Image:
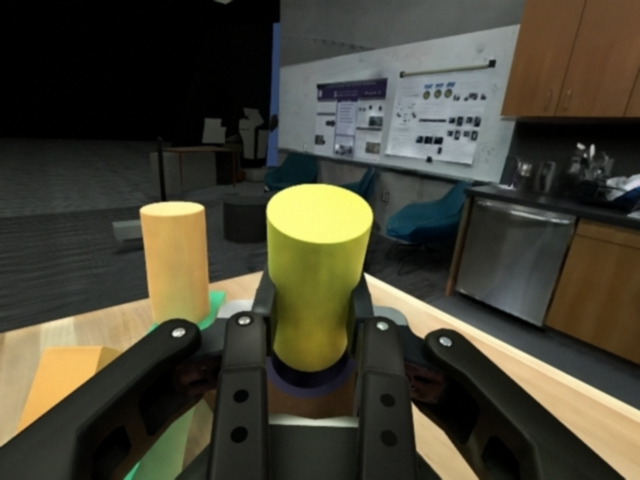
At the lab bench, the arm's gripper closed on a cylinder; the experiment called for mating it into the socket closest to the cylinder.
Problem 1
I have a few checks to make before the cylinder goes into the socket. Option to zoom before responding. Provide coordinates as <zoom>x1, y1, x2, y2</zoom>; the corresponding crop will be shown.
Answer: <zoom>180, 140, 450, 410</zoom>
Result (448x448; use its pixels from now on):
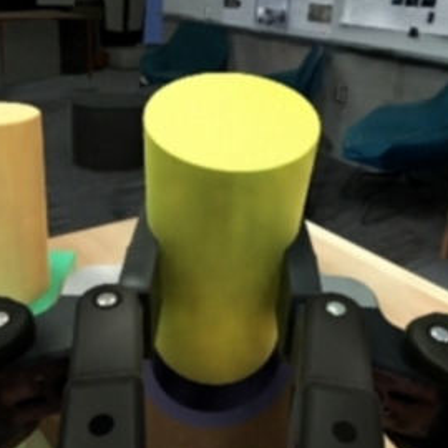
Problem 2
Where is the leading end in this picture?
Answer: (215, 325)
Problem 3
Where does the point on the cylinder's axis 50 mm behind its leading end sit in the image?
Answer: (226, 203)
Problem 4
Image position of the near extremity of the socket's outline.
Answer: (226, 410)
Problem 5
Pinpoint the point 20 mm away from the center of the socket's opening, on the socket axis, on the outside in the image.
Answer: (209, 305)
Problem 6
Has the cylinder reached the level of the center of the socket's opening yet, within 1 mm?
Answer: No
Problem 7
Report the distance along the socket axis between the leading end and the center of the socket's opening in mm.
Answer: 6.7 mm
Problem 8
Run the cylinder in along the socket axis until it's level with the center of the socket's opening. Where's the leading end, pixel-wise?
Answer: (217, 337)
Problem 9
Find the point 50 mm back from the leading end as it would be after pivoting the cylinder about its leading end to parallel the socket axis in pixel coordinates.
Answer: (197, 204)
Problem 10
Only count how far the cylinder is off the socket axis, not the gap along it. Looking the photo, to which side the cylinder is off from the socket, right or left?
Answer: Right
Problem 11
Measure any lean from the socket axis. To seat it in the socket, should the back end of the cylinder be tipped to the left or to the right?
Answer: left
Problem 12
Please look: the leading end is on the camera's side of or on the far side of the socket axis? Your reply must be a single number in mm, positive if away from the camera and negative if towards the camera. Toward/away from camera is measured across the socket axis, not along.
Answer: 2.4
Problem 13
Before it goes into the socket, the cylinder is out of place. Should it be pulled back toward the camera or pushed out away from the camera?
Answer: Pulled back
